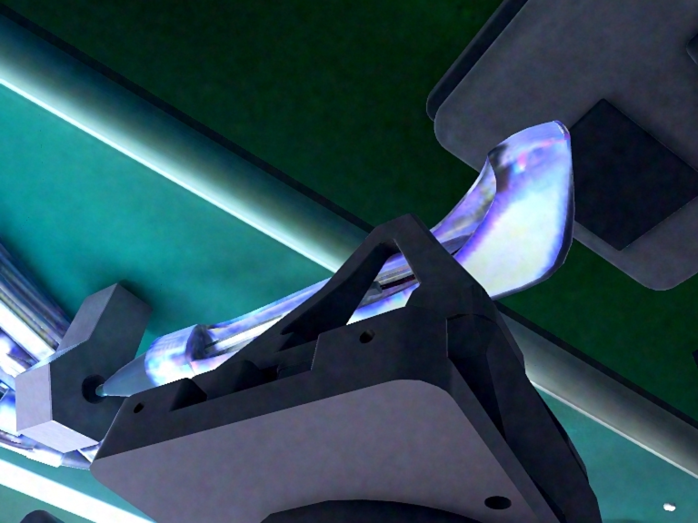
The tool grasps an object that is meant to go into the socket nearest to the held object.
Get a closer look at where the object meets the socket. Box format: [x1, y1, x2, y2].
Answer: [60, 350, 160, 450]
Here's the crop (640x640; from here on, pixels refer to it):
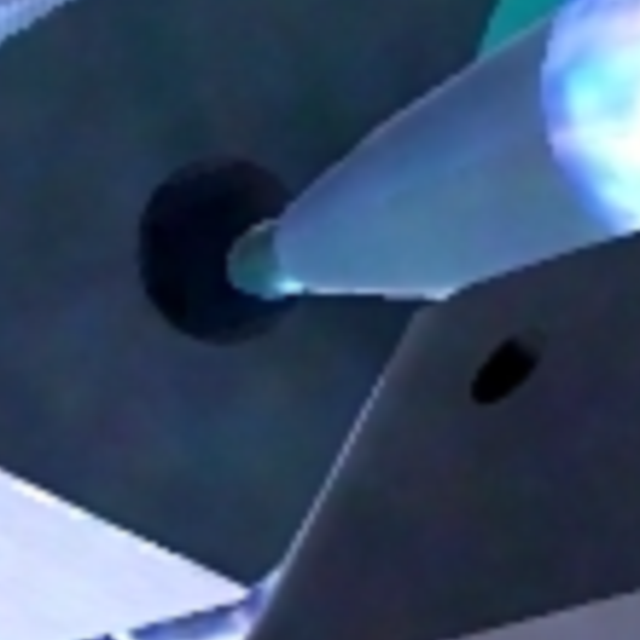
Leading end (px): (244, 270)
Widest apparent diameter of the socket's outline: 189 px
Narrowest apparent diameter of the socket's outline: 171 px
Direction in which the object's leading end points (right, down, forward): [-0.87, 0.36, 0.33]
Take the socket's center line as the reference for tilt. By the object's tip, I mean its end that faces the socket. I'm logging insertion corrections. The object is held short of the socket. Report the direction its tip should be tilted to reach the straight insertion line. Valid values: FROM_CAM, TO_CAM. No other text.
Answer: FROM_CAM
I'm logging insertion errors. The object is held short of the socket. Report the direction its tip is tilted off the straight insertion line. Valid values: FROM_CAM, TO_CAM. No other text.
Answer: TO_CAM
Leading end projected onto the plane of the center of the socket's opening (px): (234, 273)
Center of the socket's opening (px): (225, 249)
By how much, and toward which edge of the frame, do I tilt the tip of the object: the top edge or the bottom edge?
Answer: 2° toward the top edge
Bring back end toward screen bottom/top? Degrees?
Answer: Toward screen bottom, 2°
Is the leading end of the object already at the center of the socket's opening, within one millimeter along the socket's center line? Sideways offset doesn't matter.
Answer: Yes
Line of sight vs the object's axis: 44°
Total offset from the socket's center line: 2 mm
